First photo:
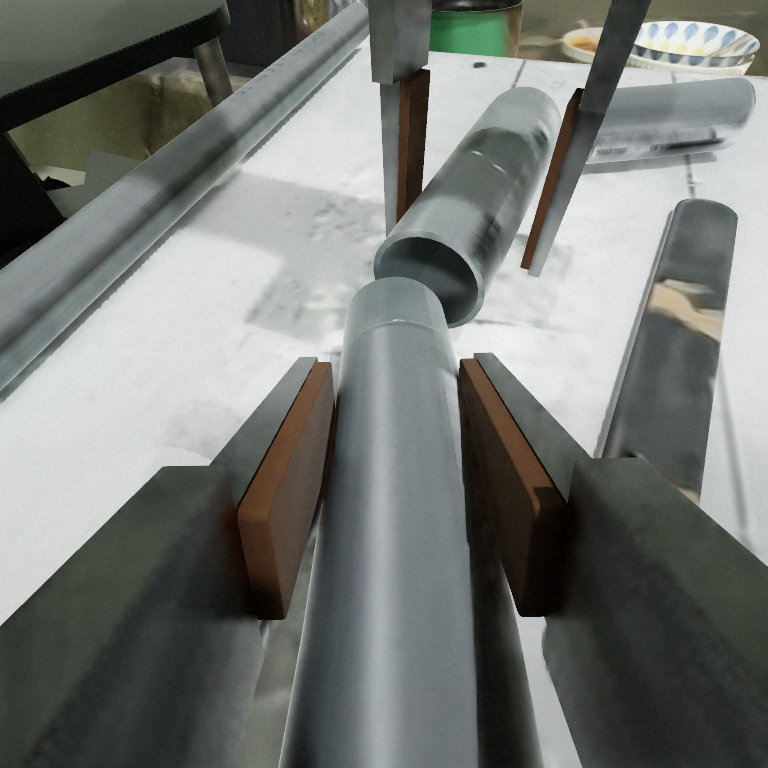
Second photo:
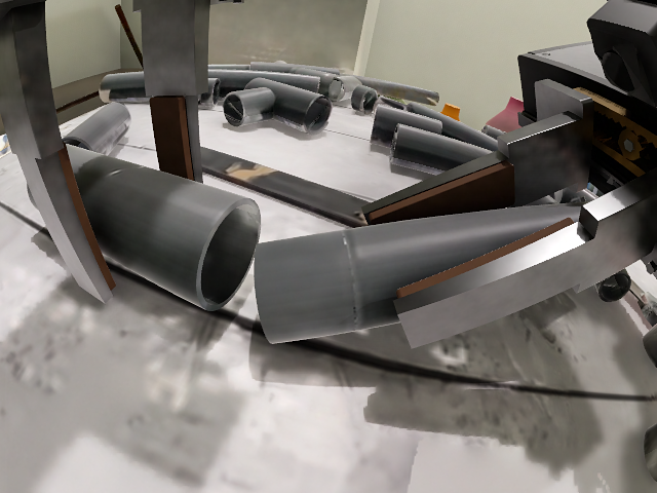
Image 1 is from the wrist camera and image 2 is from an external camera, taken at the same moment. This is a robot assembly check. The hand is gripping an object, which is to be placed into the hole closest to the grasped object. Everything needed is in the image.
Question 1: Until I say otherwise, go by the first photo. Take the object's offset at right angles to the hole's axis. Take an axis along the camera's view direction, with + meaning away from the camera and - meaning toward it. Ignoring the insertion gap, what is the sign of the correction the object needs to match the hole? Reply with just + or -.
-

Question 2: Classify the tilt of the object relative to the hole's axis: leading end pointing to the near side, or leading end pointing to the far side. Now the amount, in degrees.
far side, 24.4 deg

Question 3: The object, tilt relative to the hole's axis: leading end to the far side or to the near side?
far side

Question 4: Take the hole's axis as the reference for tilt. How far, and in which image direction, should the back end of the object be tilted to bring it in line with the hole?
16.4° to the left

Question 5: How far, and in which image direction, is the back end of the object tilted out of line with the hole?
16.4° to the right

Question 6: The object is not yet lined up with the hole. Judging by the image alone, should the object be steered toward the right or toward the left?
Toward the right

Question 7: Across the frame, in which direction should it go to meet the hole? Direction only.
right
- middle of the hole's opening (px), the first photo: [426, 283]
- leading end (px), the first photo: [394, 322]
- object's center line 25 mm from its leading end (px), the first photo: [396, 380]
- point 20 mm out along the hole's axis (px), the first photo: [397, 332]
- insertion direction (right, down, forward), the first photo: [0.42, -0.75, 0.51]
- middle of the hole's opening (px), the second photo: [230, 255]
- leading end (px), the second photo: [266, 293]
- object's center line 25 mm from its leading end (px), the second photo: [360, 280]
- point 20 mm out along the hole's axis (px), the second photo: [296, 282]
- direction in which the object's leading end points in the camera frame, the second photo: [-0.99, 0.13, -0.02]
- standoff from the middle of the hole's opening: 13.4 mm
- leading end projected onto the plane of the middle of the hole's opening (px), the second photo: [224, 274]
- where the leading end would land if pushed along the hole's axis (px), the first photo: [414, 291]
